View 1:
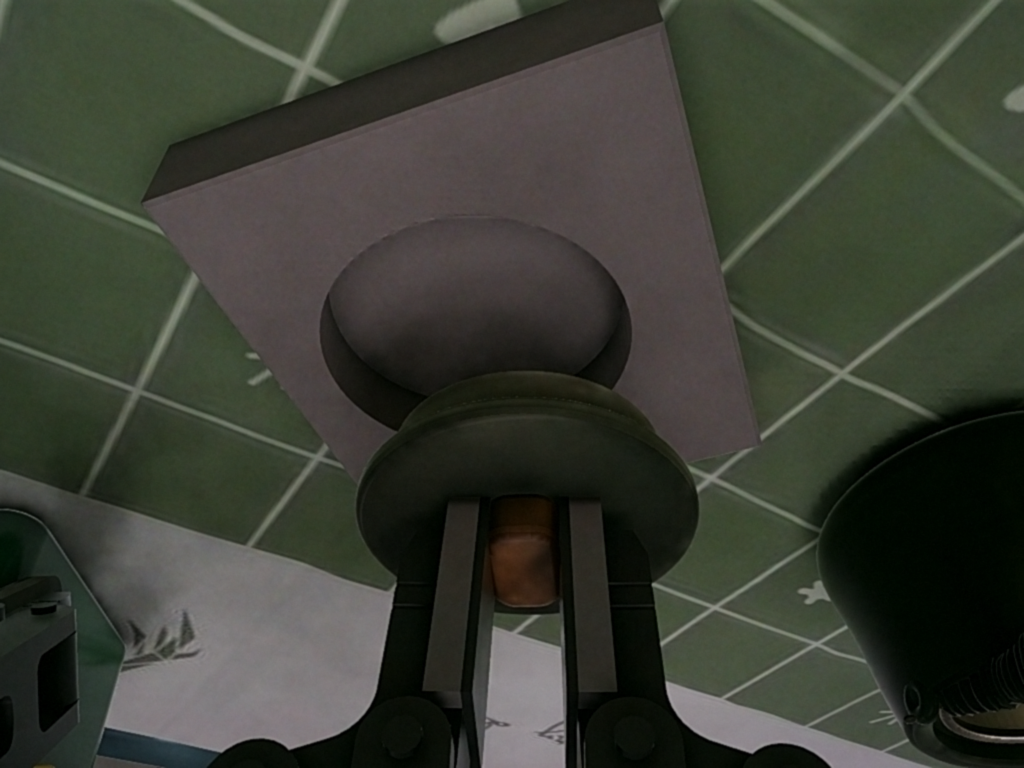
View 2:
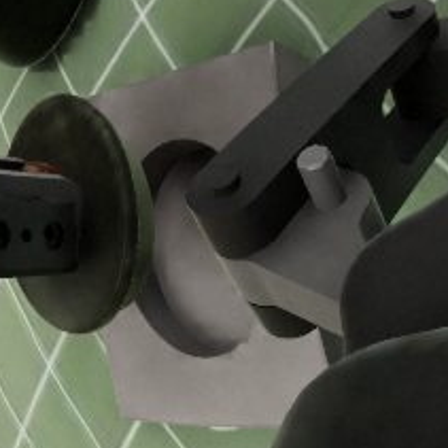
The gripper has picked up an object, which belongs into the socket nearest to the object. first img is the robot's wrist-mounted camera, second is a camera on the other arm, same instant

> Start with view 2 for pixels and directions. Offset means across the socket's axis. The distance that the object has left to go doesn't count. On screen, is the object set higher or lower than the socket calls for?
higher
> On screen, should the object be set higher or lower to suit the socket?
lower
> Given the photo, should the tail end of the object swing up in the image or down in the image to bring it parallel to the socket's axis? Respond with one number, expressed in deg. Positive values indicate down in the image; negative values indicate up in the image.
0.1
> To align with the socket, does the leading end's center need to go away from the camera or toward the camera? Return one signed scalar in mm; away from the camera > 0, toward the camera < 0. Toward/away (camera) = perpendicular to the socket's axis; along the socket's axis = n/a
-8.4
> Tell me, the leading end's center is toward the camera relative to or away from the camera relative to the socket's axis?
Away
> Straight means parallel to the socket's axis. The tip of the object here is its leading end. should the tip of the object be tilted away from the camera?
no
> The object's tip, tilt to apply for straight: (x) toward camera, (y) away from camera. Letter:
x
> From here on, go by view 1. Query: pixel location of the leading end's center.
(527,464)
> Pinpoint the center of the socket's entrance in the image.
(476,346)
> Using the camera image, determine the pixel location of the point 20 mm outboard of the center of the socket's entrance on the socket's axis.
(475,418)
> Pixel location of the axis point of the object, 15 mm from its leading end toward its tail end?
(526,532)
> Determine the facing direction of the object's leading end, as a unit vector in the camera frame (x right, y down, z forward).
[0.02, -0.71, 0.70]
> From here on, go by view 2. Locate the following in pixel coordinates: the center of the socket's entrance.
(185,248)
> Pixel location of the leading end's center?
(95,218)
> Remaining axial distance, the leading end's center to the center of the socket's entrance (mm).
27.9 mm
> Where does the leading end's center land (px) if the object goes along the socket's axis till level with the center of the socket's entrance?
(165,226)
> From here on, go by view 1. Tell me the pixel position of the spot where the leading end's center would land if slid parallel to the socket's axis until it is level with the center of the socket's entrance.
(522,359)
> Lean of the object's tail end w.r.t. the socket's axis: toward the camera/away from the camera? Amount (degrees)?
0.6° away
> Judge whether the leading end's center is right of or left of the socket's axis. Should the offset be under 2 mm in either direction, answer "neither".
Right
